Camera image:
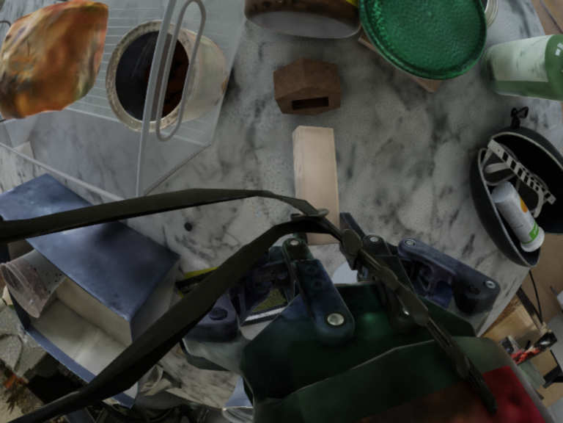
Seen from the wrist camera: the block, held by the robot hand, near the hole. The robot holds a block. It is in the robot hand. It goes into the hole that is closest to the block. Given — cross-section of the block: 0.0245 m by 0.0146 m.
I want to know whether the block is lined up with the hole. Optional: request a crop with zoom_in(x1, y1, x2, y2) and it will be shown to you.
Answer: zoom_in(160, 70, 420, 330)
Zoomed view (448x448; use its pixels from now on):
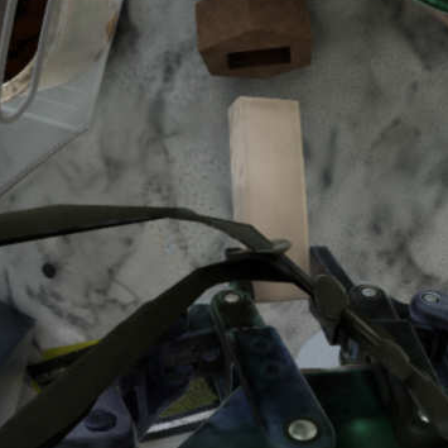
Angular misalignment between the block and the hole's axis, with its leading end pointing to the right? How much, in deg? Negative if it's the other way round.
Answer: 1
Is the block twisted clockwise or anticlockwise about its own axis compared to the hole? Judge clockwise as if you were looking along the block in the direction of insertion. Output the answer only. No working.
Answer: clockwise
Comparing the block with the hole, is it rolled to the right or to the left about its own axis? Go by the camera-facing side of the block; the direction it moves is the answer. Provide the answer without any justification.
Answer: right
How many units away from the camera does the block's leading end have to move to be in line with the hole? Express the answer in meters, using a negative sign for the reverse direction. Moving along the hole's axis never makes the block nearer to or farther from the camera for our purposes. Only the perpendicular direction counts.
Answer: 0.003
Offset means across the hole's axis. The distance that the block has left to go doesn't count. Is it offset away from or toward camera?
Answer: Toward
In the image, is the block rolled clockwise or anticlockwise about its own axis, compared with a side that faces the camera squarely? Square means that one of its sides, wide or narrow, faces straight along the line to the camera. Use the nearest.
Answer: clockwise
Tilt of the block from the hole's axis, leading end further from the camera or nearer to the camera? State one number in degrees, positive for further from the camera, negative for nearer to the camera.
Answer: 1
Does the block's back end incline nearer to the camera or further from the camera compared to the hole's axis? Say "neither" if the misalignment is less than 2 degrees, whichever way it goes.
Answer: neither
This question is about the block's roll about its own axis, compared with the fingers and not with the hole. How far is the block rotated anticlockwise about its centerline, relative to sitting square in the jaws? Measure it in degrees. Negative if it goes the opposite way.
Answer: -13
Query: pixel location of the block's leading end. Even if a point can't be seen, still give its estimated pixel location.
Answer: [262, 104]
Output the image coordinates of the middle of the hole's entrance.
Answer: [258, 58]
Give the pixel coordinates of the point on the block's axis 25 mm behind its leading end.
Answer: [267, 166]
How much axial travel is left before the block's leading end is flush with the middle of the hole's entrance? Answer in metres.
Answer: 0.021 m
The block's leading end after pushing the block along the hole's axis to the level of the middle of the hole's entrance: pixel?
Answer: [257, 55]
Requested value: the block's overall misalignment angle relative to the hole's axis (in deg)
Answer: 2
